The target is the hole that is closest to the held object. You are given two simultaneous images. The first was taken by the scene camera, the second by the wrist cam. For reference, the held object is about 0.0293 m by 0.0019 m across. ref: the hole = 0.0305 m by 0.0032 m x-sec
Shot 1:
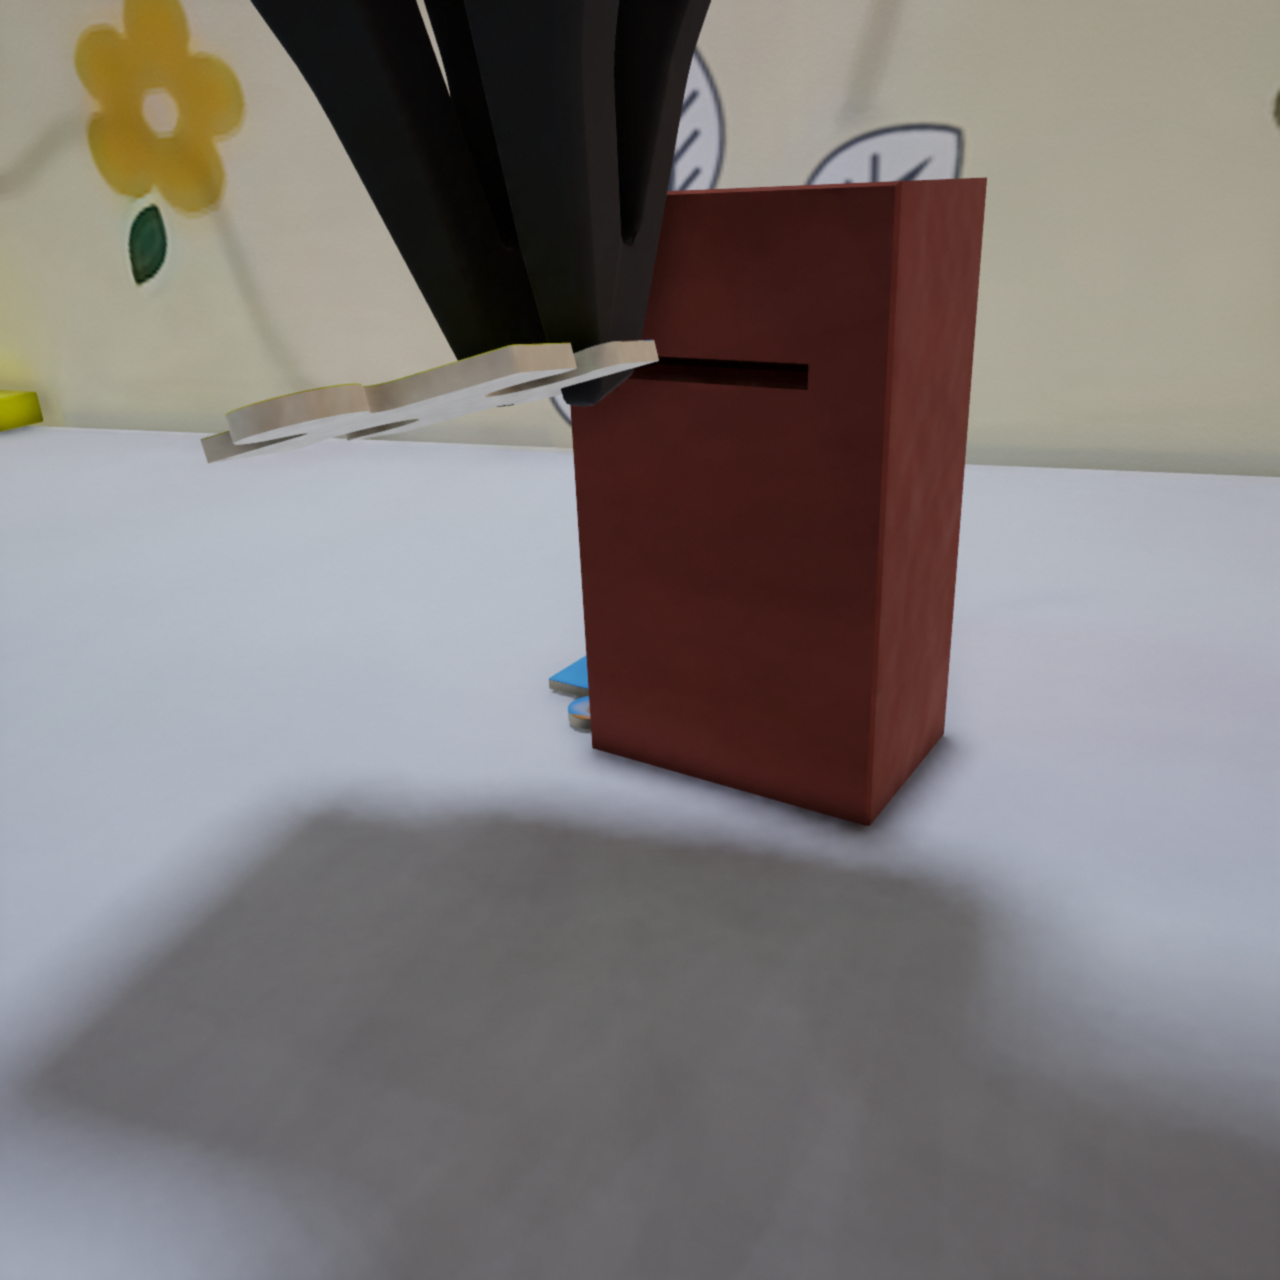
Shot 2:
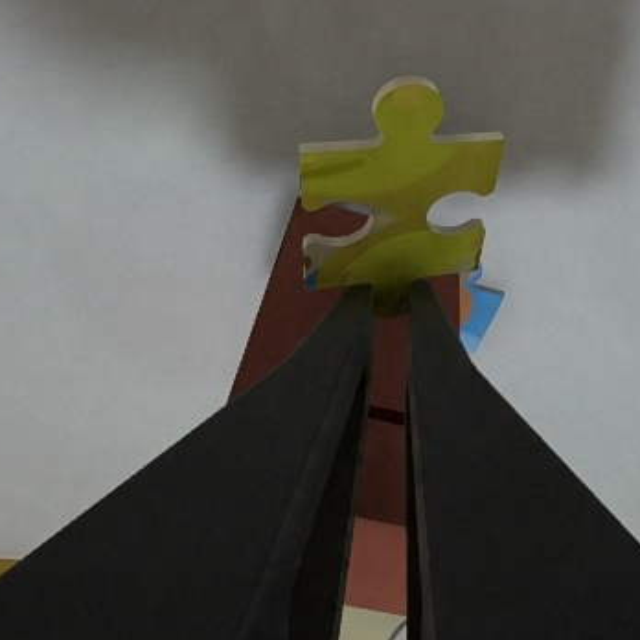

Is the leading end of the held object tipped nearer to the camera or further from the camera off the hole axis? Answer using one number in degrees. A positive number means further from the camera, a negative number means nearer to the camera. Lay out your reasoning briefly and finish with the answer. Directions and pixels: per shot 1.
Leading end at (566, 383)
30 mm back along its center line: (416, 400)
If it were straight, that would be at (359, 438)
The difference has a component of 57.7 px nearer to the camera
At about 8.08 px/mm, that's 57.7 / 8.08 = 7.1 mm
Its tail end leans asin(7.1 / 30) = 14° that way, so its leading end points further from the camera
=> 14

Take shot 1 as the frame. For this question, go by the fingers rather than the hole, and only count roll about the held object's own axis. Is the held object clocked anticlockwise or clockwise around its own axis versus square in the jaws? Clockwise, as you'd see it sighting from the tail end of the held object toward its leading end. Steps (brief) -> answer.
Across its leading end, its midline runs from (564, 374) to (569, 392)
Square in the fingers, that would run from (566, 374) to (567, 392)
So it's rolled about 13° anticlockwise
=> Anticlockwise

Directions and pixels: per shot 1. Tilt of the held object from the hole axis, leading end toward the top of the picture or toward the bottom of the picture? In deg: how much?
Down, 3 degrees

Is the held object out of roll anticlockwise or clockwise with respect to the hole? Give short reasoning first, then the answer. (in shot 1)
Across its leading end, its midline runs from (564, 374) to (569, 392)
Matched to the hole, that would run from (566, 374) to (566, 392)
So it's rolled about 16° anticlockwise
=> Anticlockwise

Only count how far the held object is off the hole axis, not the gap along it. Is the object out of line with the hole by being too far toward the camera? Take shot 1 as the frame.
Yes

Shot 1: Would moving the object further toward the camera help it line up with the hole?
No
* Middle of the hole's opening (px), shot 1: (703, 371)
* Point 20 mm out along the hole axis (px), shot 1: (619, 396)
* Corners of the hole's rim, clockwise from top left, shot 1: (609, 354), (808, 364), (807, 390), (610, 377)
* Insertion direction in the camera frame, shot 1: [0.55, -0.34, 0.76]
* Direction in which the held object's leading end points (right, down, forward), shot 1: [0.35, -0.26, 0.90]
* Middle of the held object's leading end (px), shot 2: (389, 313)
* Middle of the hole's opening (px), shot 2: (357, 408)
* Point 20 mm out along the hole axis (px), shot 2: (383, 347)
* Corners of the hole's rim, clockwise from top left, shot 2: (288, 385), (427, 417), (426, 431), (284, 399)
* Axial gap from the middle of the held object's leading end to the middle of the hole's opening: 33.3 mm
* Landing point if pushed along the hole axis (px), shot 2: (344, 422)
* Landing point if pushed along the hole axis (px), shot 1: (718, 343)

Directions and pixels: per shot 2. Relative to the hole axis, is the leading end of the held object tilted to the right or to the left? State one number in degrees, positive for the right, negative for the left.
11
